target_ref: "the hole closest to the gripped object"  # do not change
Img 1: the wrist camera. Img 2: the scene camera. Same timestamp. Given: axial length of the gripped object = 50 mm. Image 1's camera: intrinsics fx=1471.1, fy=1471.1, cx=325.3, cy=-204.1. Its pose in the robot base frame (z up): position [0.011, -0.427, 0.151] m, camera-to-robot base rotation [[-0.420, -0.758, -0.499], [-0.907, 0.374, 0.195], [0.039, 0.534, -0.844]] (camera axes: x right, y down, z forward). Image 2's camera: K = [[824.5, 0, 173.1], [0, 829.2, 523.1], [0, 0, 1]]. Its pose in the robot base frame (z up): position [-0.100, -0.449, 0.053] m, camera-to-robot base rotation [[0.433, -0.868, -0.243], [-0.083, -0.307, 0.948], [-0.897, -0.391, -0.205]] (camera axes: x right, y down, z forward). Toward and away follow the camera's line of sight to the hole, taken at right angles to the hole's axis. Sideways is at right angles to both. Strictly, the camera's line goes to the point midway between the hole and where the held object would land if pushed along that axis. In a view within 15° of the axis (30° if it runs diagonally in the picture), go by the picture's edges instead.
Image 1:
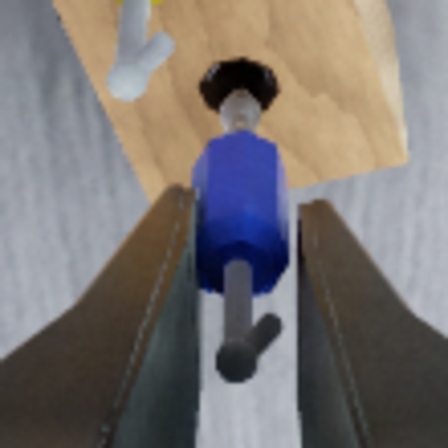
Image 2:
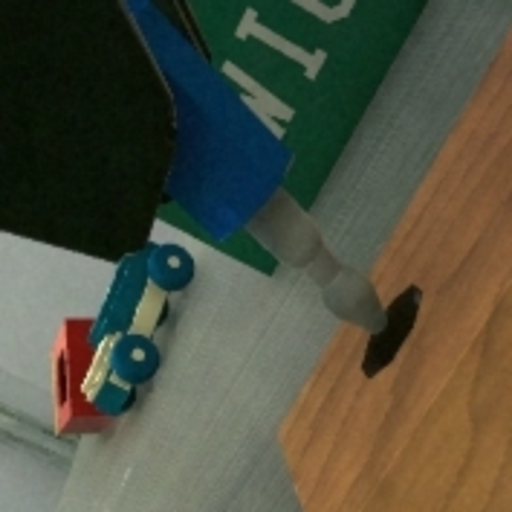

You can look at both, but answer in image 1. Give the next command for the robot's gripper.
Swing the gripped object's tail end 17 degrees to the far side, pivoting on its leading end. Then slide it straight in.
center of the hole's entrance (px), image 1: [239, 88]
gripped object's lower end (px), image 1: [241, 94]
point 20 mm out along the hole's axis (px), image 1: [237, 223]
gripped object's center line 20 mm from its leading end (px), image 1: [239, 185]
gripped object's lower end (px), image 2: [381, 328]
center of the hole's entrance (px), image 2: [390, 332]
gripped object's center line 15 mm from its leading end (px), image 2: [270, 214]
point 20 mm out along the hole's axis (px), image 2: [200, 232]
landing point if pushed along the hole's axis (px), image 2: [390, 333]
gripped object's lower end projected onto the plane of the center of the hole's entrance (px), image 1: [241, 88]
